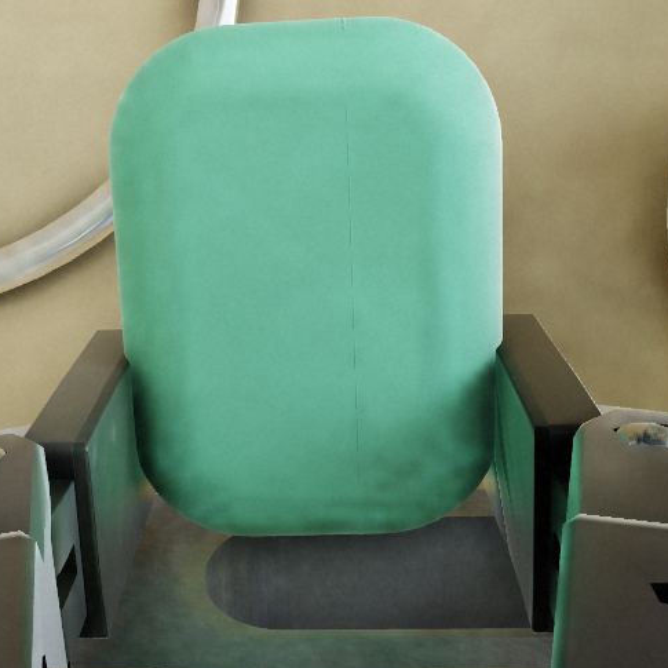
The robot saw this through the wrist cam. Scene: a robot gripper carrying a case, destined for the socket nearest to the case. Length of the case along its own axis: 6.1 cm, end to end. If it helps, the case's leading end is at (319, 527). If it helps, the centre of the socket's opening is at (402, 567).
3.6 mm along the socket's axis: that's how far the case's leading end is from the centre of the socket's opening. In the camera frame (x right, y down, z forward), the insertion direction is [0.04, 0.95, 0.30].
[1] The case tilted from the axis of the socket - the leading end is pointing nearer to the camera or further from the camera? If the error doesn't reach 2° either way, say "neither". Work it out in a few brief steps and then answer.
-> If it were straight, the case would be seen about 61° from end-on
It's seen about 67° from end-on
Its tail end leans 67 - 61 = 6° further from the camera, so its leading end points nearer to the camera
Final answer: Nearer
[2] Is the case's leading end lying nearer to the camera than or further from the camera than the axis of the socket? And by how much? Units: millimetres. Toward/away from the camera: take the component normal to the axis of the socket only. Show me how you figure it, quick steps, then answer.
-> Leading end at (319, 527), socket at (402, 567)
Gap along the axis ≈ 3.6 mm
Pushed straight in, it lands at (320, 552)
Its miss has a component of 15.2 px further from the camera
Scale that way ≈ 4.3 px/mm
Offset = 15.2 / 4.3 = 3.5 mm
Final answer: Further, 3.5 mm
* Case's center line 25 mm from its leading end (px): (311, 330)
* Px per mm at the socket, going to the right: 8.3
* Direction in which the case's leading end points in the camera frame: [0.04, 0.98, 0.19]
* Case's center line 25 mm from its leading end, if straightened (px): (312, 336)
